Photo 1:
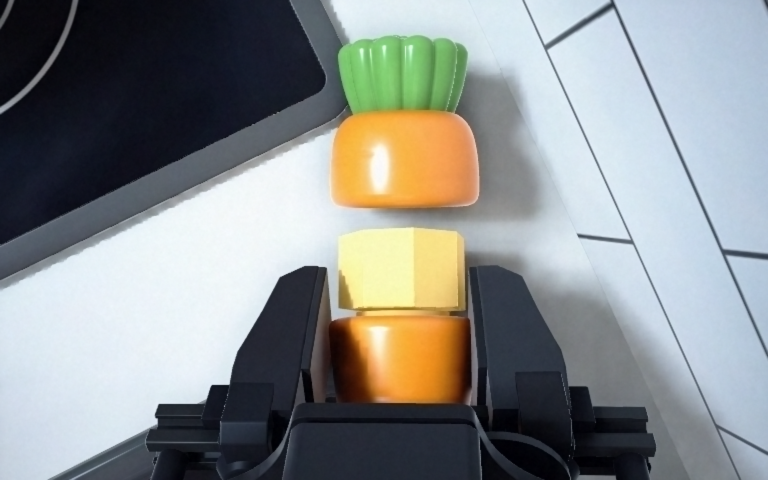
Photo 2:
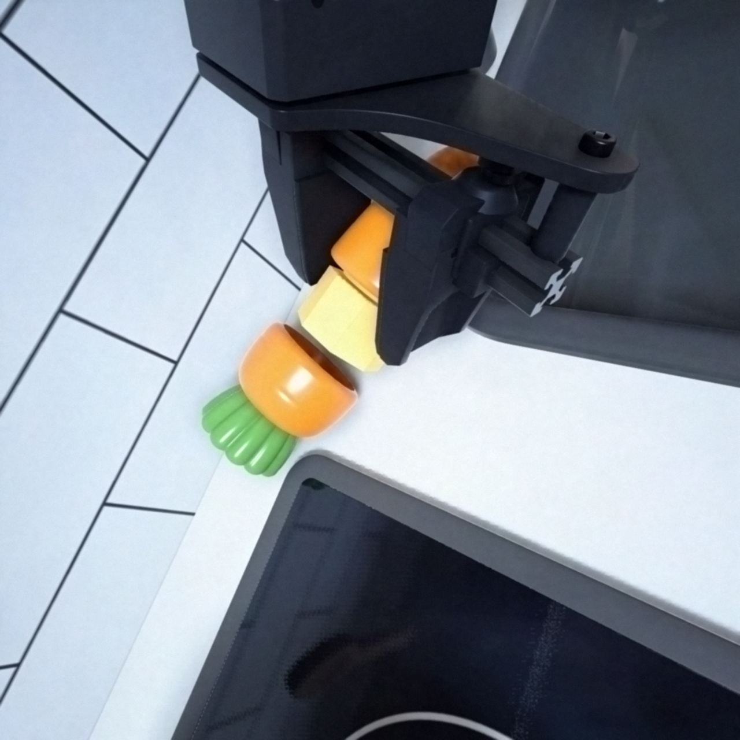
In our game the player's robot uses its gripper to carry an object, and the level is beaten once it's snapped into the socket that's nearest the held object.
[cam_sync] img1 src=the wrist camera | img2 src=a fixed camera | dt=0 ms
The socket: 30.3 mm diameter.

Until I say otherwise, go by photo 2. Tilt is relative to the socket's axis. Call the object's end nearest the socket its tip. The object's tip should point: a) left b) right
a
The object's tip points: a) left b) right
b
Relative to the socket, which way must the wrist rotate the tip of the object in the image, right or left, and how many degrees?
Left, 7 degrees
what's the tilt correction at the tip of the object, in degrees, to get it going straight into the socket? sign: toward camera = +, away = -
+10°
